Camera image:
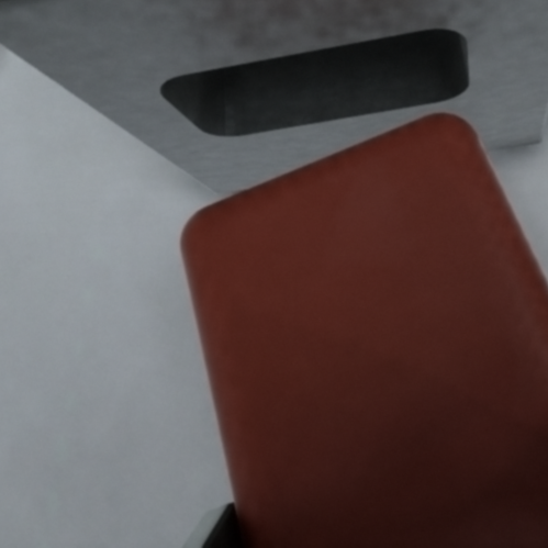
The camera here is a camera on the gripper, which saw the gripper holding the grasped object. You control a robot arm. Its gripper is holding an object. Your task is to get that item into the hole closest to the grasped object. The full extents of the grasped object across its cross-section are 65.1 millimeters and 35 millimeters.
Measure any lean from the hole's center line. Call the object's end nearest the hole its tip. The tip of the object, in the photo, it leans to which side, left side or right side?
left
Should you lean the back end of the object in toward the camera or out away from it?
away
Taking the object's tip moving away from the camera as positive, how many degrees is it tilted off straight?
7°
